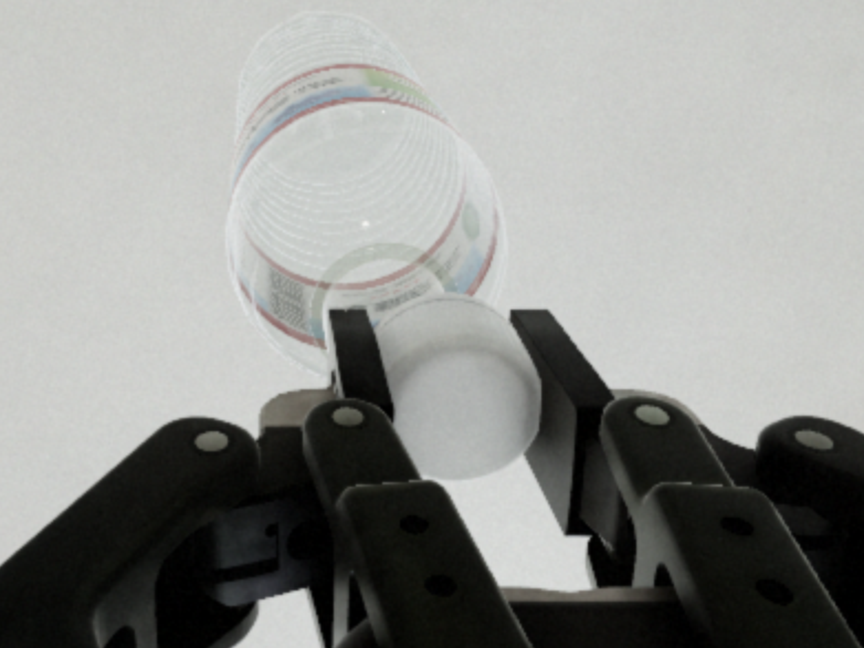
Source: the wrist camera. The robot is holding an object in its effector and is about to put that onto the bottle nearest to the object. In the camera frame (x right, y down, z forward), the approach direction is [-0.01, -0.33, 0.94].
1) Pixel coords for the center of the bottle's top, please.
[385, 315]

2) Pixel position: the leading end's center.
[441, 366]

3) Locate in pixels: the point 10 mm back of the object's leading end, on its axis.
[452, 396]

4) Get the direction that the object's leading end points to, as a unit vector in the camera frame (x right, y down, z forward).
[0.00, -0.29, 0.96]

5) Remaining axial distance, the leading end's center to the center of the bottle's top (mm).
18.6 mm

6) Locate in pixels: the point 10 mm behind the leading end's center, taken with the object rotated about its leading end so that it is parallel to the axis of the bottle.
[453, 398]

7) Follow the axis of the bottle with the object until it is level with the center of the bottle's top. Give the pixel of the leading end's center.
[423, 316]

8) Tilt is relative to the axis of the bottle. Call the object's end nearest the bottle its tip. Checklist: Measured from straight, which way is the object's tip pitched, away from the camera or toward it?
The tip is pitched 2.7° away from the camera.

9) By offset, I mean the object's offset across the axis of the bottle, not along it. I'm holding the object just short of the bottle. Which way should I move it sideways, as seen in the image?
Left.

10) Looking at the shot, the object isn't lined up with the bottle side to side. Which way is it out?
Right

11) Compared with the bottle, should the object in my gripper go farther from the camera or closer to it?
It should go closer to the camera.
